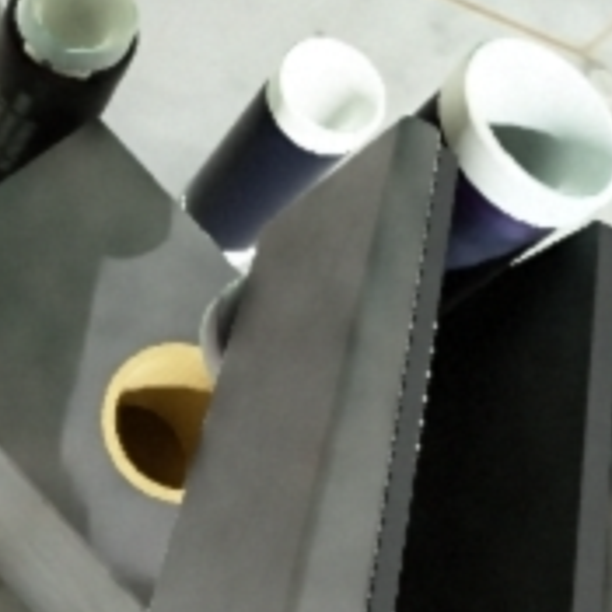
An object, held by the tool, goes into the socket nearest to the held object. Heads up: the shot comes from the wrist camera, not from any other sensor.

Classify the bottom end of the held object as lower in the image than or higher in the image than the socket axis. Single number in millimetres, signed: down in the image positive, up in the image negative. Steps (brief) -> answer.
Leading end at (267, 353), socket at (181, 420)
Gap along the axis ≈ 29.9 mm
Pushed straight in, it lands at (190, 414)
Its miss has a component of 7.4 px up in the image
Scale that way ≈ 6.66 px/mm
Offset = 7.4 / 6.66 = 1.1 mm
Final answer: -1.1
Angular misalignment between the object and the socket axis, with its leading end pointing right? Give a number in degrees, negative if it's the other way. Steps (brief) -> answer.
Leading end at (267, 353)
50 mm back along its center line: (502, 155)
If it were straight, that would be at (466, 196)
The difference has a component of 43.3 px right
At about 9.04 px/mm, that's 43.3 / 9.04 = 4.8 mm
Its rear end leans asin(4.8 / 50) = 6° that way, so its leading end points left
Final answer: -6
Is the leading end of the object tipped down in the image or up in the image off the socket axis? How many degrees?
down, 7°
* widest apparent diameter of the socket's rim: 138 px
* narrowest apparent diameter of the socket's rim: 128 px
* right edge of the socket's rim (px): (245, 429)
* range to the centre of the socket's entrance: 18.5 cm
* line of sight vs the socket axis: 24°
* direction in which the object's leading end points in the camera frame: [-0.52, 0.50, 0.70]
